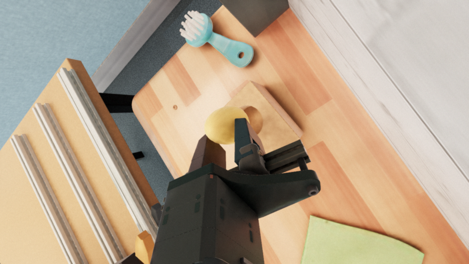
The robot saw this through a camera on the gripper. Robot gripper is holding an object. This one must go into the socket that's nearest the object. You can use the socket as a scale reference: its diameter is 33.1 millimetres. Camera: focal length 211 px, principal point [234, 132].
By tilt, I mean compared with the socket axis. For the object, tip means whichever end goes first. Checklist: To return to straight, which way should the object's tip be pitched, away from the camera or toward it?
The tip should be pitched 3° toward the camera.
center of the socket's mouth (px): [246, 122]

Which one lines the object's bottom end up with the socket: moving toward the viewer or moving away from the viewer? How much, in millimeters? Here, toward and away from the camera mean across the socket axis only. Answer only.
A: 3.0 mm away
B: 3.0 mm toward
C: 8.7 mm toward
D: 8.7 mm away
B
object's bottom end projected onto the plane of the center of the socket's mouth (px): [243, 122]
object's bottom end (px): [231, 124]
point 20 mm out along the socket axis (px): [239, 123]
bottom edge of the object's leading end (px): [235, 143]
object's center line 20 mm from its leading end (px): [223, 126]
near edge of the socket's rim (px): [262, 119]

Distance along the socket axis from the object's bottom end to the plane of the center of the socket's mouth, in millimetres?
Can't tell exactly at this size: probably 25 to 47 mm. A closer look would settle it.
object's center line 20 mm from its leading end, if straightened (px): [221, 126]
